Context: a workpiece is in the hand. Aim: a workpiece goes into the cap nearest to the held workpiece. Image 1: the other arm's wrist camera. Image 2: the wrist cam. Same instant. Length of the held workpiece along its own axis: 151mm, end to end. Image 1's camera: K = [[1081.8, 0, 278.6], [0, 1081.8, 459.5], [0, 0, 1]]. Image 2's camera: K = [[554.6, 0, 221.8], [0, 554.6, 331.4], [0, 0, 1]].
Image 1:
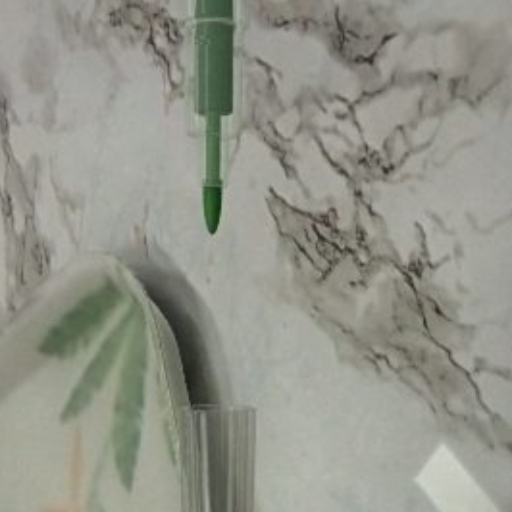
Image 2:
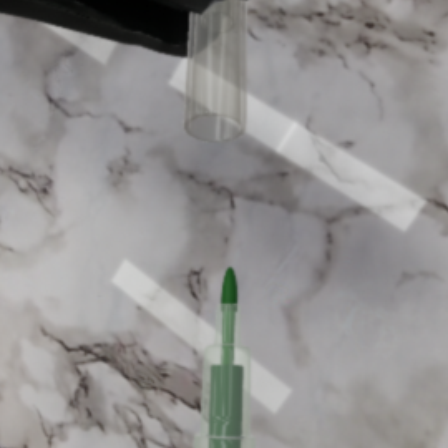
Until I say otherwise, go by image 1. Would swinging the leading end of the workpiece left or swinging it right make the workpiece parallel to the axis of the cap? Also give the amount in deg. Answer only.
right, 1°
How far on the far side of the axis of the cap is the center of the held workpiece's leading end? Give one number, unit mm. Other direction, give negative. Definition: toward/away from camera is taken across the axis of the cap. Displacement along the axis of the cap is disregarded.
3.1
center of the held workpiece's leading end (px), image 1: (212,235)
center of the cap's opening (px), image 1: (217,408)
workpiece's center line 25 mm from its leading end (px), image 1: (214,42)
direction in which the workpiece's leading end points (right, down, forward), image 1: [-0.02, 0.99, 0.13]
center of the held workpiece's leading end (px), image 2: (230,266)
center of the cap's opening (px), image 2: (214,128)
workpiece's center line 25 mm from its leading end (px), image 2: (225,423)
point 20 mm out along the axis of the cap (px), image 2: (211,246)
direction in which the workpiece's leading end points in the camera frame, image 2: [0.03, -0.99, 0.10]
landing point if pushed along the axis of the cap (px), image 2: (233,129)
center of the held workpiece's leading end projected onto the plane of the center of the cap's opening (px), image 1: (212,406)
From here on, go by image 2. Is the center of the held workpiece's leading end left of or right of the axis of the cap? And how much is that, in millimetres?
right, 3.1 mm
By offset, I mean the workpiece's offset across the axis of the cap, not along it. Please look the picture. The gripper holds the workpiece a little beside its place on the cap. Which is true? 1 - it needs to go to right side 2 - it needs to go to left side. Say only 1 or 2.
2
